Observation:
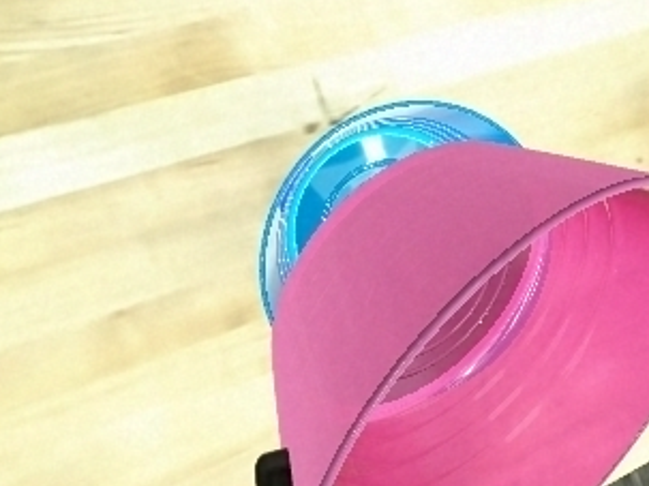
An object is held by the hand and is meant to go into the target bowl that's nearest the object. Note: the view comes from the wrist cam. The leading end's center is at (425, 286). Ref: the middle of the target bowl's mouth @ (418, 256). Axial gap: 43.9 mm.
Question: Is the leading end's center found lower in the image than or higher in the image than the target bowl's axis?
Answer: higher
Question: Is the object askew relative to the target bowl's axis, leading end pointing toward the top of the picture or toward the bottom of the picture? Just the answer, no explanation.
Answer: up
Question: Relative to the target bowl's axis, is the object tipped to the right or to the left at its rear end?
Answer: right
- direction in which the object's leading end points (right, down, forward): [-0.53, -0.38, 0.76]
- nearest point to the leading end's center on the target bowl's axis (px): (469, 305)
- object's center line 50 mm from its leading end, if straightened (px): (516, 383)
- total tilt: 22°
